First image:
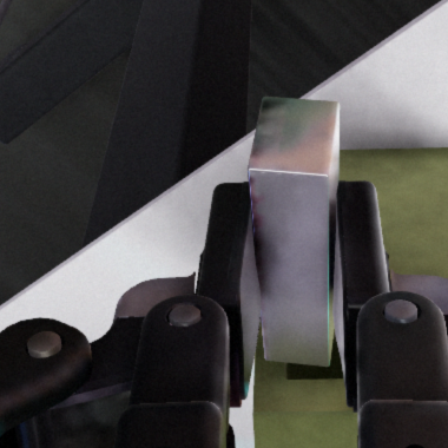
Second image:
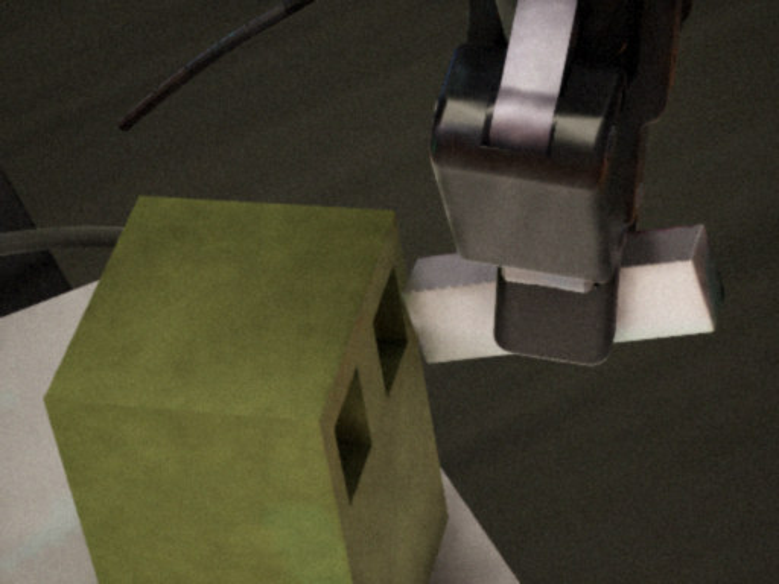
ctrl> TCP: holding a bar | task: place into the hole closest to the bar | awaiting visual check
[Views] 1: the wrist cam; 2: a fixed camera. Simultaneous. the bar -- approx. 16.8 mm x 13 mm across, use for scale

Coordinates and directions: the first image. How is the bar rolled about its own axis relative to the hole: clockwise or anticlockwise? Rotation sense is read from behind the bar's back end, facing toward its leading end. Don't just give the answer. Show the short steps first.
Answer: Across its leading end, its midline runs from (270, 324) to (334, 331)
Matched to the hole, that would run from (270, 328) to (334, 327)
So it's rolled about 8° clockwise
Final answer: clockwise
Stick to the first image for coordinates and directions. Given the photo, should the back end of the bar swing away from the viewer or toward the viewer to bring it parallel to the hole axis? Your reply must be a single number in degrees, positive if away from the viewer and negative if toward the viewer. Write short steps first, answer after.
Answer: If it were straight, the bar would be seen about 44° from end-on
It's seen about 31° from end-on
Its back end leans 44 - 31 = 13° toward the viewer, so its leading end points away from the viewer
Final answer: 13
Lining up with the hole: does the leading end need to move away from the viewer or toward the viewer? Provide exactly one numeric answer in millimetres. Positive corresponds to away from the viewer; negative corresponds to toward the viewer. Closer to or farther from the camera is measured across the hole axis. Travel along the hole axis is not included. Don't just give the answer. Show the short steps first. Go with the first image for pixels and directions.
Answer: The first image: leading end at (302, 328), hole at (325, 340)
The second image: leading end at (421, 311), hole at (390, 332)
Let g be the gap along the axis, d the offset away from the first image's camera, and s the offset to the right in the first image
s ≈ -4.6 mm
In the first image it looks 2.3 mm out along the axis: 0.69 g + 0.73 d + 0.01 s = 2.3
In the second image it looks 5.6 mm out along the axis: 0.96 g + 0.18 d - 0.19 s = 5.6
Solving: g = 5.3 mm, d = -1.7 mm
Final answer: 1.7
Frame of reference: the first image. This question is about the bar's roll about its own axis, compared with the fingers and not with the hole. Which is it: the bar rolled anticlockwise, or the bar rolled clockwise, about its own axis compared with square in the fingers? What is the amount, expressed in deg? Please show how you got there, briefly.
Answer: Across its leading end, its midline runs from (270, 324) to (334, 331)
Square in the fingers, that would run from (270, 328) to (334, 327)
So it's rolled about 8° clockwise
Final answer: clockwise, 8°
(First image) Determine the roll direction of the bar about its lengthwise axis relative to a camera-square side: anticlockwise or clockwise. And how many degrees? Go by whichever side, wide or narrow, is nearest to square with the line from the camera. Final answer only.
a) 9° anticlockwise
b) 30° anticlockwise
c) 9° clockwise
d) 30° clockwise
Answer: c
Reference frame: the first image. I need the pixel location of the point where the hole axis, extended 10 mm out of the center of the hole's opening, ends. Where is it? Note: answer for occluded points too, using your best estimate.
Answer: (324, 304)
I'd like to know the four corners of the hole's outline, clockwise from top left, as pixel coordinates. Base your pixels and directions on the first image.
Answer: (284, 304), (362, 303), (369, 378), (284, 379)
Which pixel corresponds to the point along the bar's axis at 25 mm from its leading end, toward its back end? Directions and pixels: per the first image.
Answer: (299, 255)
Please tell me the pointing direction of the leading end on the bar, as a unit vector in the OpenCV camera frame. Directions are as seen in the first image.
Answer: [0.05, 0.70, 0.71]
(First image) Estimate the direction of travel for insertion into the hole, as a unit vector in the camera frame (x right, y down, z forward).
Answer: [0.04, 0.84, 0.54]
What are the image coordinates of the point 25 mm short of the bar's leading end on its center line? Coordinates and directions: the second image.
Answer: (541, 296)
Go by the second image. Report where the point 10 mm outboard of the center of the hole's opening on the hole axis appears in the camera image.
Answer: (440, 335)
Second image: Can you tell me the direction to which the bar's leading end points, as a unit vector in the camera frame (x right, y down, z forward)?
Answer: [-0.91, 0.11, 0.40]
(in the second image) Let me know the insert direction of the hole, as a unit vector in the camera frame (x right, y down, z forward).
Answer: [-0.96, -0.06, 0.27]
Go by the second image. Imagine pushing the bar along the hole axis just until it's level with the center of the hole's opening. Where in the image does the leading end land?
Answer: (395, 309)
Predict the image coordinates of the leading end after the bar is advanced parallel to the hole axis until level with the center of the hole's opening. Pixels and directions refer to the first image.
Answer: (302, 346)
